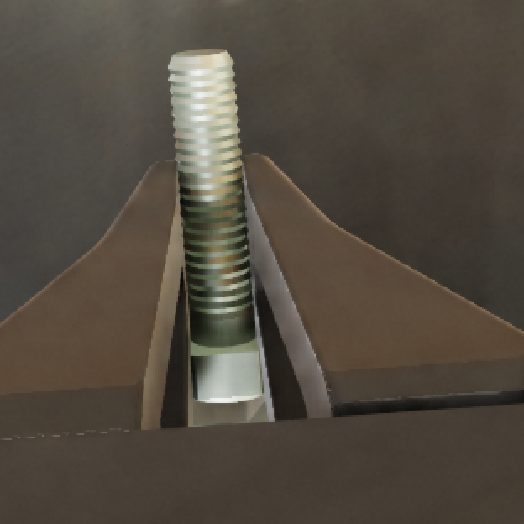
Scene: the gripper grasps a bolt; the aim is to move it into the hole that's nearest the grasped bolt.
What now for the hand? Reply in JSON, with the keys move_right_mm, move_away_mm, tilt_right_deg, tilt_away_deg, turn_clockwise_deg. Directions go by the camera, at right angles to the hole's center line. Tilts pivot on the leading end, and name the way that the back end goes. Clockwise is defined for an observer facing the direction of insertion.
{"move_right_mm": -2.0, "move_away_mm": 3.6, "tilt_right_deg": 0, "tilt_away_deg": -17, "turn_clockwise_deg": 0}
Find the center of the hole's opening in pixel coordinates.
(212, 387)
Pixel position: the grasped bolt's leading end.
(228, 385)
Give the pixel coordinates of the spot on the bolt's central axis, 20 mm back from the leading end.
(215, 232)
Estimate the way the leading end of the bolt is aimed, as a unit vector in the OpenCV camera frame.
[0.09, 0.99, 0.07]
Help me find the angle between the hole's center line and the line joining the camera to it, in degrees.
54°
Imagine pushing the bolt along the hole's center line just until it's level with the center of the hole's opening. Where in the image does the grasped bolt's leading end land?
(229, 403)
